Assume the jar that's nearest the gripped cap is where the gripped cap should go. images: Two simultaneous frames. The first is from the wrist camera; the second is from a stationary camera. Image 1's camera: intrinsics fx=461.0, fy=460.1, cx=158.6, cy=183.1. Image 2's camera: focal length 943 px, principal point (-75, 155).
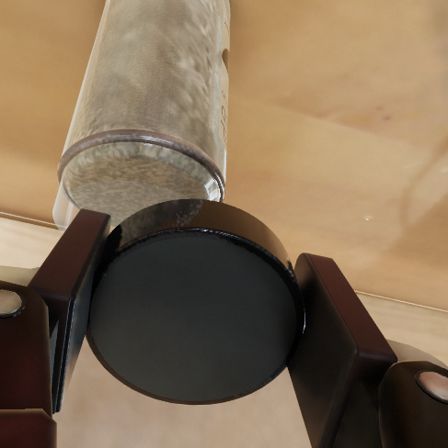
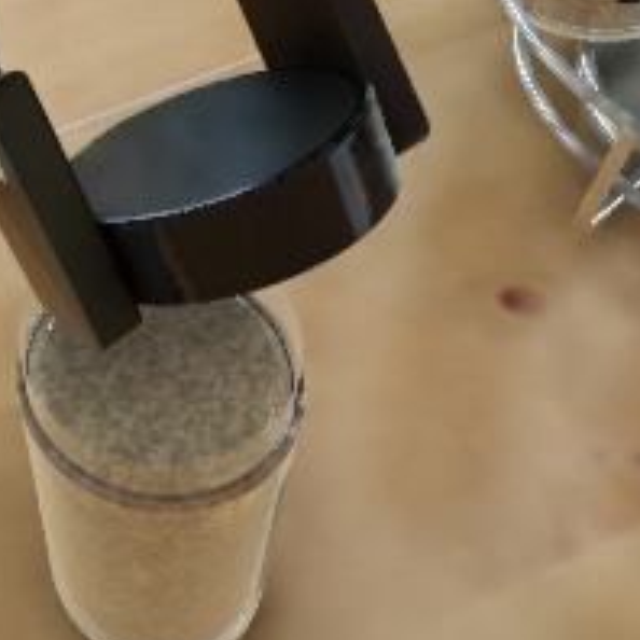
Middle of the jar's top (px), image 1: (134, 228)
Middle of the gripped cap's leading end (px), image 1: (191, 288)
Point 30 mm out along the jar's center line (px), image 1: (114, 355)
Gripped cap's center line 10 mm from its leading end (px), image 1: (191, 318)
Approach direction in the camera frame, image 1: [0.11, -0.82, 0.56]
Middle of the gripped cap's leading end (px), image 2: (230, 214)
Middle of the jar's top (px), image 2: (155, 332)
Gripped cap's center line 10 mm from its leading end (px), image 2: (205, 152)
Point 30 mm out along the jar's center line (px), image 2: (157, 199)
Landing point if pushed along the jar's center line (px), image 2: (224, 273)
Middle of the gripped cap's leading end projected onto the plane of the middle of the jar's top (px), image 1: (195, 232)
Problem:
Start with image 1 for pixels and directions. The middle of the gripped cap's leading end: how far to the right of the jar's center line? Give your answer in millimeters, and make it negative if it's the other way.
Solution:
14.7
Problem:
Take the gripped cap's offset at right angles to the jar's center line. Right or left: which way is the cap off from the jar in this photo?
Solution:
It's off to the right.
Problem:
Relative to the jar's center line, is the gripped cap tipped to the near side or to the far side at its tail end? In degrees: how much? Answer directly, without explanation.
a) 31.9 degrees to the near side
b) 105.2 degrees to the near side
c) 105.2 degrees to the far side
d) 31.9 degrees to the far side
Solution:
a
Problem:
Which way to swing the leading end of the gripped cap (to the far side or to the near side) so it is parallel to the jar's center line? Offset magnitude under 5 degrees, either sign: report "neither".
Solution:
Near side
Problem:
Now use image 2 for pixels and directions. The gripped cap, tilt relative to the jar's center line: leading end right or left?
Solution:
Right
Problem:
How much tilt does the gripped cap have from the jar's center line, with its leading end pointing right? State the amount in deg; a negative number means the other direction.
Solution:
22.0
